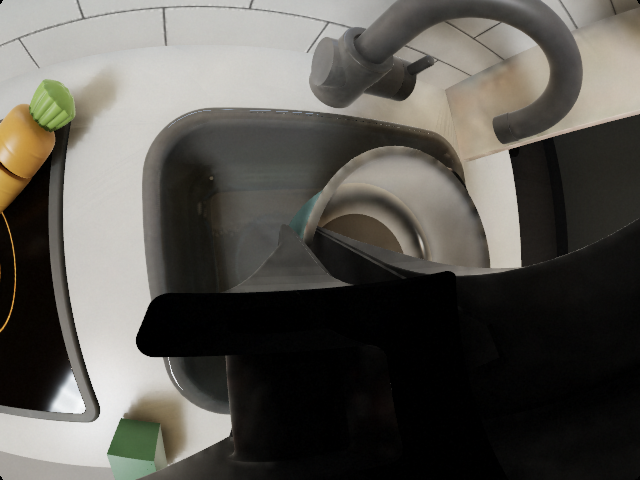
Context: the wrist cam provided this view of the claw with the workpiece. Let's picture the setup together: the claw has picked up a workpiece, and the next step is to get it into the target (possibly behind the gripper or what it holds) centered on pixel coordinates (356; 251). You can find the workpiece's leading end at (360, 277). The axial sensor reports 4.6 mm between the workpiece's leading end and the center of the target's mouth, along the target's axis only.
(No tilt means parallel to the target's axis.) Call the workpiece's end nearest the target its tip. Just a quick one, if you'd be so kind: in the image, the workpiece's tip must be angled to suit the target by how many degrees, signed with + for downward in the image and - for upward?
-4°

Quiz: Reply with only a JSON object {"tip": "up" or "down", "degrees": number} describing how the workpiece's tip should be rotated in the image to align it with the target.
{"tip": "up", "degrees": 4}

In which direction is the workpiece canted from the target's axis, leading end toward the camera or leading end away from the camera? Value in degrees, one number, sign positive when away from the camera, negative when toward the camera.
-3

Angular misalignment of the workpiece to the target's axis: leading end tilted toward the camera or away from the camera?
toward

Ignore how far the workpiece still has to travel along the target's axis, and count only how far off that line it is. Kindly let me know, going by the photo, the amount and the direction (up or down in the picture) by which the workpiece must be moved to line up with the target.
Up, 15.4 mm

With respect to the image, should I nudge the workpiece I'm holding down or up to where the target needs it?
up

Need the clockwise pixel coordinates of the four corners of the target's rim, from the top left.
(157, 118), (454, 141), (469, 329), (192, 416)

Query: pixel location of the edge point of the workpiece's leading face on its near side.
(284, 271)

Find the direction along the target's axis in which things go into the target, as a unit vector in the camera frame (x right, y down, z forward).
[-0.39, 0.03, 0.92]

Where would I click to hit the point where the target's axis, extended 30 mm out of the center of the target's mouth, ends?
(386, 252)

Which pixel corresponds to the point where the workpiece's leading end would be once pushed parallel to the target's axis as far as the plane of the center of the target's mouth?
(356, 276)

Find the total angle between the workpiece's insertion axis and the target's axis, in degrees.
5°
